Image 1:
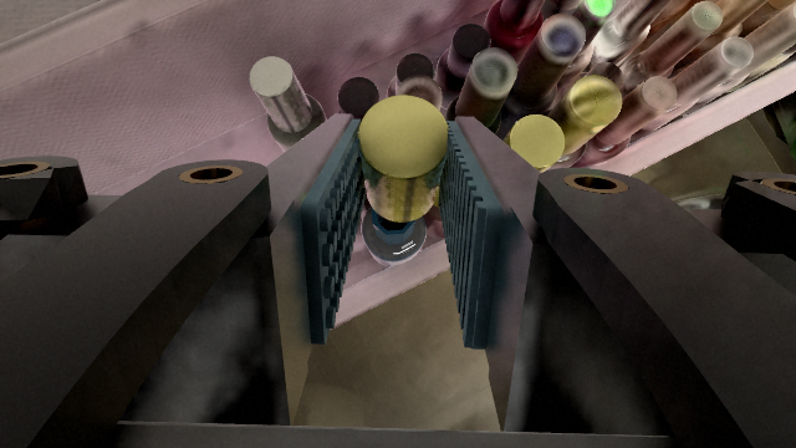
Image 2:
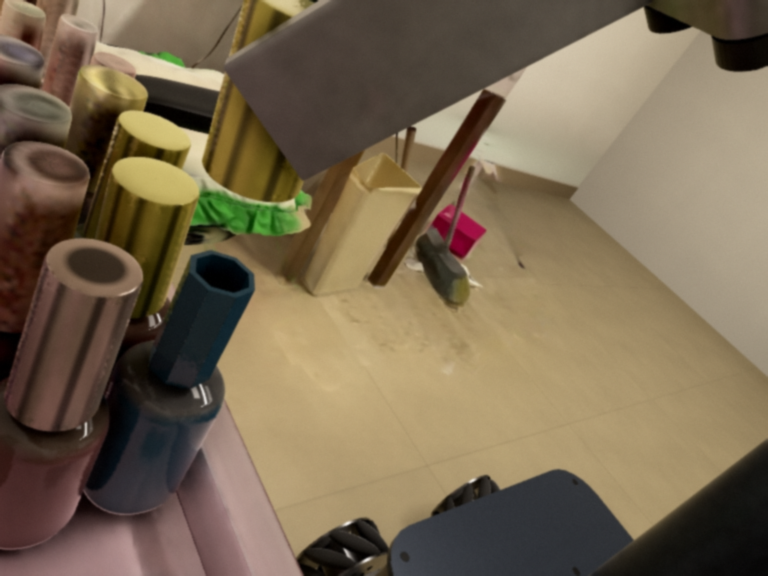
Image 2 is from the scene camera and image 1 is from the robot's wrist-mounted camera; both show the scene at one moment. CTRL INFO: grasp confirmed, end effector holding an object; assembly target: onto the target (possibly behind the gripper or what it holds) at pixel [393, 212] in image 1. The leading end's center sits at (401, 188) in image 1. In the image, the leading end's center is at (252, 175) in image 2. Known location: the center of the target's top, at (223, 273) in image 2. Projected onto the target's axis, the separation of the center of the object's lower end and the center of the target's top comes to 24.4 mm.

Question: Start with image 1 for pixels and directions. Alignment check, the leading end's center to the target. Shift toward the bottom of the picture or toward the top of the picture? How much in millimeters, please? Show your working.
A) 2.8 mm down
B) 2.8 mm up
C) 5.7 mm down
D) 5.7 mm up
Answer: Leading end at (401, 188), target at (393, 212)
Gap along the axis ≈ 24.4 mm
Pushed straight on, it lands at (400, 205)
Its miss has a component of 7.7 px toward the top of the picture
Scale that way ≈ 2.79 px/mm
Offset = 7.7 / 2.79 = 2.8 mm
=> A
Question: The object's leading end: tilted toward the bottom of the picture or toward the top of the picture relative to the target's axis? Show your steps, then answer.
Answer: Leading end at (401, 188)
30 mm back along its center line: (403, 144)
If it were straight, that would be at (403, 157)
The difference has a component of 13.3 px toward the top of the picture
At about 4.16 px/mm, that's 13.3 / 4.16 = 3.2 mm
Its top leans asin(3.2 / 30) = 6° that way, so its leading end points toward the bottom of the picture
=> Down
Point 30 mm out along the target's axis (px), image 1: (392, 193)
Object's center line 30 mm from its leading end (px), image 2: (295, 36)
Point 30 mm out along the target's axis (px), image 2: (274, 164)
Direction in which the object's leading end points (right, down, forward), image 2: [-0.39, 0.77, 0.51]
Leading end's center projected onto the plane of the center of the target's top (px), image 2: (212, 262)
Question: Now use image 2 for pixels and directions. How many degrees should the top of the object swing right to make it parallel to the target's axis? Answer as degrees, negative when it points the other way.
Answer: 6
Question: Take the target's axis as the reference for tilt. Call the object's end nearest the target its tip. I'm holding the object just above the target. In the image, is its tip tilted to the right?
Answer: Yes
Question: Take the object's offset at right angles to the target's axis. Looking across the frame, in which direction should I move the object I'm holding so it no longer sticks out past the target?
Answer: To the right.
